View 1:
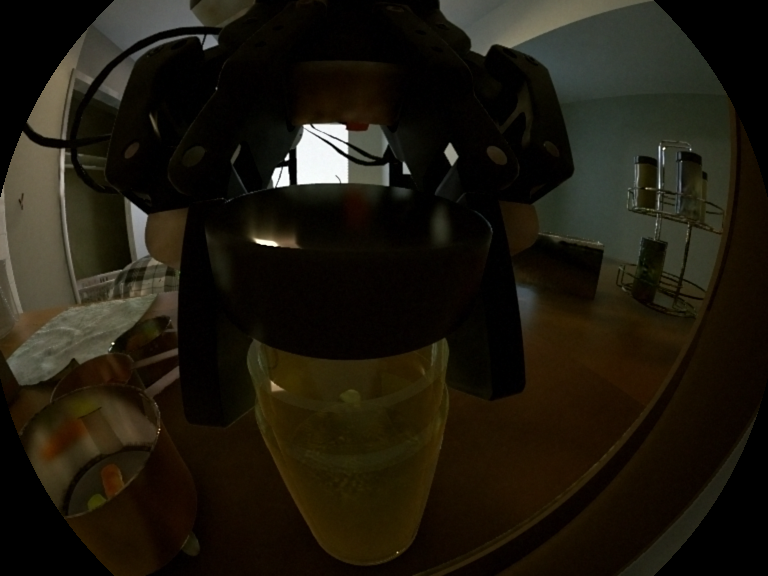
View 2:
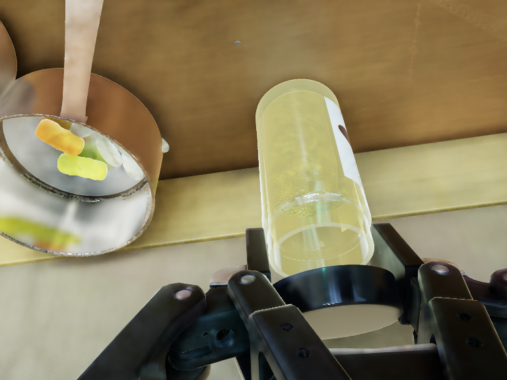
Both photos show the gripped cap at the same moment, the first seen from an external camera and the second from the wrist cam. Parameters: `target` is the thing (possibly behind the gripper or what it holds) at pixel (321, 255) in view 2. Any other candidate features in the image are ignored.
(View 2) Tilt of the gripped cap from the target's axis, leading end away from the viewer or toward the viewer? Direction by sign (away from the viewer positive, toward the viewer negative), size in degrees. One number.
-11
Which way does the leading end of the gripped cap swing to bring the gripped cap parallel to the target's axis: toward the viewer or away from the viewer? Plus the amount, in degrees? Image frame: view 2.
away, 11°
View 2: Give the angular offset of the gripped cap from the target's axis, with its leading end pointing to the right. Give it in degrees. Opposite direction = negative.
0
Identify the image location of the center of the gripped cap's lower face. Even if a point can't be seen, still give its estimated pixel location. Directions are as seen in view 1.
[347, 269]
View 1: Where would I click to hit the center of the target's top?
[346, 340]
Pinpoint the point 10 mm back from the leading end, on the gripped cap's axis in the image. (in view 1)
[349, 213]
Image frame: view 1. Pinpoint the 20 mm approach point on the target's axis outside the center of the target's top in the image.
[342, 235]
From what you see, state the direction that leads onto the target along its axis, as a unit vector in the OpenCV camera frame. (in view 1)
[0.00, 0.94, 0.33]
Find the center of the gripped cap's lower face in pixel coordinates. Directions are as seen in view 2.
[329, 288]
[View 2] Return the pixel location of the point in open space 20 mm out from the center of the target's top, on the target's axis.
[329, 305]
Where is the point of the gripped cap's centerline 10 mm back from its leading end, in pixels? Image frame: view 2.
[334, 318]
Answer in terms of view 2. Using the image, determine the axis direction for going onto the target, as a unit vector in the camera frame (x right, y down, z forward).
[-0.03, -0.73, 0.68]
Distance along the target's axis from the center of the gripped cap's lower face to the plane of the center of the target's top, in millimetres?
14.0 mm
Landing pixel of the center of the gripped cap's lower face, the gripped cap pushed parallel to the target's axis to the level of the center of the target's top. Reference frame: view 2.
[323, 255]
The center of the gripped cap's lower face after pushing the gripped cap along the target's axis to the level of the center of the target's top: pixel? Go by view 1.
[350, 340]
